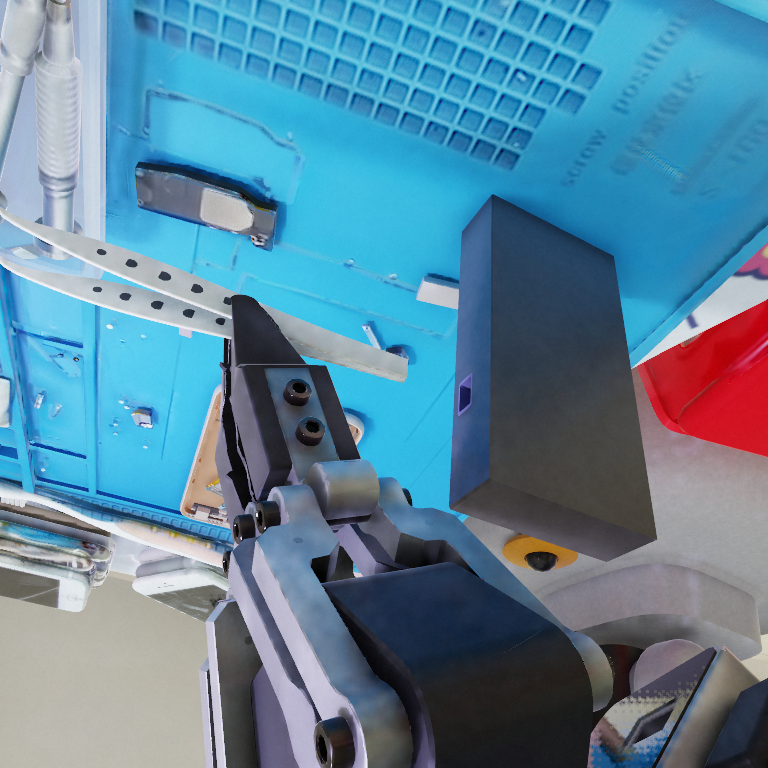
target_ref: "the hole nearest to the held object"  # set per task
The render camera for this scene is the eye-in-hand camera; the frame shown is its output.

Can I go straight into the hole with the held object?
No. Tilt the held object's tail end 4° up in the image and 7° towards the camera, pivoting on its leading end. Turn it 10° clockwise, as seen from its tail end. Then slide it straight in.

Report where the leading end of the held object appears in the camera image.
[405, 371]

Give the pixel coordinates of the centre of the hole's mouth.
[465, 394]

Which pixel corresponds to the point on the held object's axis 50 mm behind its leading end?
[223, 312]

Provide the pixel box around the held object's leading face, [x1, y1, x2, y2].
[403, 358, 408, 384]

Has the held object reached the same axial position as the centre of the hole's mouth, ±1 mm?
No

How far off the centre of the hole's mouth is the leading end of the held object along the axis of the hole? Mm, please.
19 mm

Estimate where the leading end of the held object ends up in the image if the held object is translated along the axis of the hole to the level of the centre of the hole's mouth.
[465, 394]

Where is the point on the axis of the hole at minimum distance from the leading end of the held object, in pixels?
[405, 370]
